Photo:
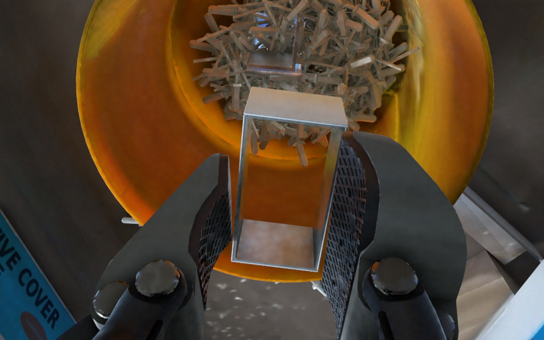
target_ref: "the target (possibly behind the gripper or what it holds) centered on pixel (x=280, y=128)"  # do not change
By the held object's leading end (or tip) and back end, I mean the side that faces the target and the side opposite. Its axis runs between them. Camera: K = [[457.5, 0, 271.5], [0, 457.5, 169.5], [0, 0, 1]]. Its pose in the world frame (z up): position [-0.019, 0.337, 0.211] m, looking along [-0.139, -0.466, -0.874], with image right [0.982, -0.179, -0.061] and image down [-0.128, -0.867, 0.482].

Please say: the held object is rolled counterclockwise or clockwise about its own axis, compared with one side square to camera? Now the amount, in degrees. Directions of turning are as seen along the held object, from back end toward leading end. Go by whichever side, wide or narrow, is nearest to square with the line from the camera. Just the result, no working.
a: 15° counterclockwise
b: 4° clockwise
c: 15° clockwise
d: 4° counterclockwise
b
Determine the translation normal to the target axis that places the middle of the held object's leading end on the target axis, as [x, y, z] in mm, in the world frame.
[0.0, 11.3, 0.0]
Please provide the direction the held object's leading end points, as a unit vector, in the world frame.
[-0.01, -0.01, -1.00]
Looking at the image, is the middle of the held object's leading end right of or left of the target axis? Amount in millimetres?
right, 2.8 mm
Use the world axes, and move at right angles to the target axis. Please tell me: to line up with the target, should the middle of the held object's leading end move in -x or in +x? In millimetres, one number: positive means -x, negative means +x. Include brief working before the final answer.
Move right ≈ -2.8 mm, along [0.97, -0.25, 0.00]
Move away from the camera ≈ -11.0 mm, along [-0.25, -0.97, 0.00]
x: -2.8 × 0.97 + -11.0 × -0.25 = 0.0 mm
Answer: 0.0
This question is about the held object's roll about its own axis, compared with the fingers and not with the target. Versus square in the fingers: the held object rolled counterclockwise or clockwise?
clockwise
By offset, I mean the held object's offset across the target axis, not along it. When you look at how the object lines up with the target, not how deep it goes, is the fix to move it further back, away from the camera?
No
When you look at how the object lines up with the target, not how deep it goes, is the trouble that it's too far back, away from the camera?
Yes
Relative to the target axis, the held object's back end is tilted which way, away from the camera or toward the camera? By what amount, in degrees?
toward, 1°
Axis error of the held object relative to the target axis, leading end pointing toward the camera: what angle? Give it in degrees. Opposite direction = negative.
-1
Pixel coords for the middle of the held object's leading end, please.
(286, 164)
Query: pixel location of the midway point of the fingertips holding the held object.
(283, 164)
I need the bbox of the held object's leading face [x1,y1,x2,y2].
[239, 86, 341, 230]
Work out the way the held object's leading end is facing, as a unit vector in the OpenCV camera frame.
[0.05, -0.47, 0.88]
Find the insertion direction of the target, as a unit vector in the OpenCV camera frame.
[0.06, -0.48, 0.87]
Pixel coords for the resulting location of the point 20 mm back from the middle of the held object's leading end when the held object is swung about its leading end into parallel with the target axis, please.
(283, 200)
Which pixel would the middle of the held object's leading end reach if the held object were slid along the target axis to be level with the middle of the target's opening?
(286, 162)
